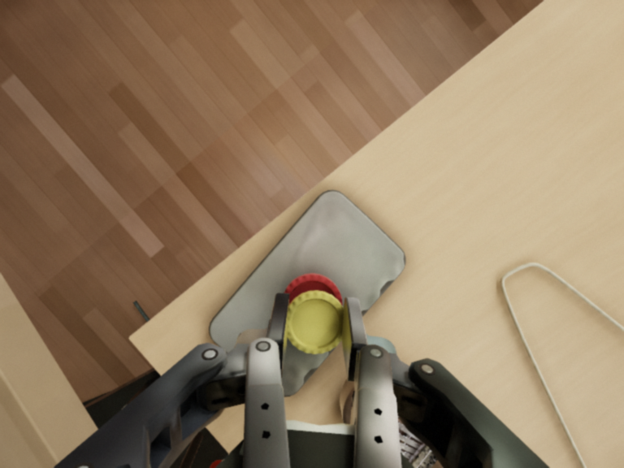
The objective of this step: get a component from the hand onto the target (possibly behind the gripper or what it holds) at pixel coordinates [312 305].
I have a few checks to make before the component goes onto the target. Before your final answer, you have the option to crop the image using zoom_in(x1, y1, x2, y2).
zoom_in(270, 250, 410, 390)
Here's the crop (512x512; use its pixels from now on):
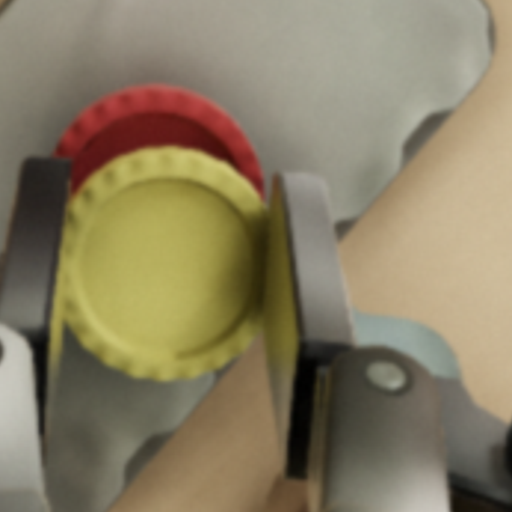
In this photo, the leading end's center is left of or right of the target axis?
right
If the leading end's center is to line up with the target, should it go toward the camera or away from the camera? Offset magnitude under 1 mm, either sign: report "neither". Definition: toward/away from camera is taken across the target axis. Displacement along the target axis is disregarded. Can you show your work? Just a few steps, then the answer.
Leading end at [165, 256], target at [154, 202]
Gap along the axis ≈ 0.3 mm
Pushed straight on, it lands at [165, 255]
Its miss has a component of 54.2 px away from the camera
Scale that way ≈ 6.9 px/mm
Offset = 54.2 / 6.9 = 7.9 mm
Answer: toward
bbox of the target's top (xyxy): [43, 92, 264, 311]
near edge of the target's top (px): [142, 90]
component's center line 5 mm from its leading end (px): [166, 267]
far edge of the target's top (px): [166, 312]
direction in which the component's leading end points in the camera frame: [-0.02, -0.07, 1.00]
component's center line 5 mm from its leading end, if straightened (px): [167, 267]
